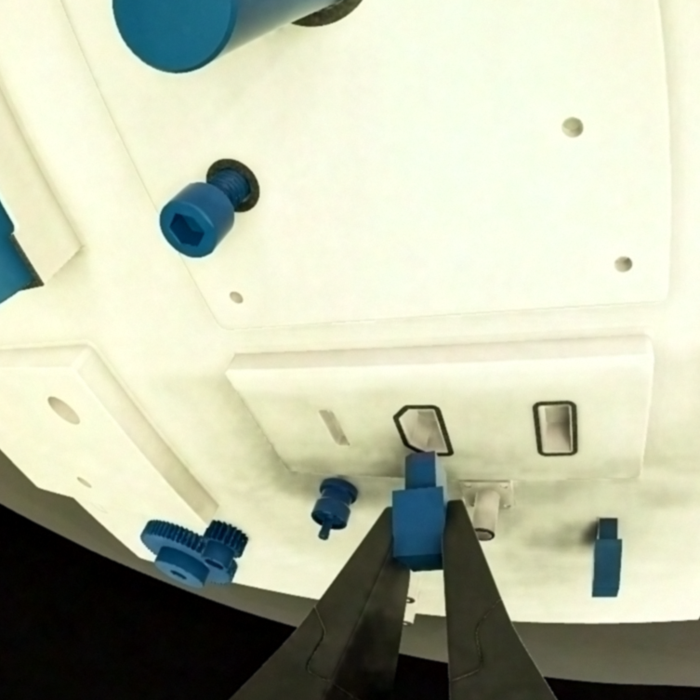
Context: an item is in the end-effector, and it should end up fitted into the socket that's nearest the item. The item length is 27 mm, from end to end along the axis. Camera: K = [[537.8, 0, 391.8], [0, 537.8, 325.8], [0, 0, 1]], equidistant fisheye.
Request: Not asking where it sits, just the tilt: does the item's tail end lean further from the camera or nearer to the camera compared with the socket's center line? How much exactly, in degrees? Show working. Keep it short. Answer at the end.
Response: If it were straight, the item would be seen about 57° from end-on
It's seen about 68° from end-on
Its tail end leans 68 - 57 = 11° further from the camera, so its leading end points nearer to the camera
Answer: further, 11°

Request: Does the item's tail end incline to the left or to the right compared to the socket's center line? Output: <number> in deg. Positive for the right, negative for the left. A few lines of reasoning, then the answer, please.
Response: Leading end at (425, 464)
20 mm back along its center line: (427, 537)
If it were straight, that would be at (409, 530)
The difference has a component of 19.3 px to the right
At about 4.11 px/mm, that's 19.3 / 4.11 = 4.7 mm
Its tail end leans asin(4.7 / 20) = 14° that way, so its leading end points to the left
Answer: 14

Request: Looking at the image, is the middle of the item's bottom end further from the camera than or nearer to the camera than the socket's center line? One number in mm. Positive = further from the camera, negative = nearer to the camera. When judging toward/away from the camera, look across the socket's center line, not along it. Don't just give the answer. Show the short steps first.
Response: Leading end at (425, 464), socket at (422, 432)
Gap along the axis ≈ 12.3 mm
Pushed straight in, it lands at (434, 427)
Its miss has a component of 6.5 px nearer to the camera
Scale that way ≈ 2.16 px/mm
Offset = 6.5 / 2.16 = 3.0 mm
Answer: -3.0

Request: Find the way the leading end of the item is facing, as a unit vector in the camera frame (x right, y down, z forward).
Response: [0.00, -0.80, 0.60]

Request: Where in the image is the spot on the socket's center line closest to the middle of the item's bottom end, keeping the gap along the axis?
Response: (414, 467)

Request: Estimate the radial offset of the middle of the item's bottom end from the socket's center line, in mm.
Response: 4.1 mm
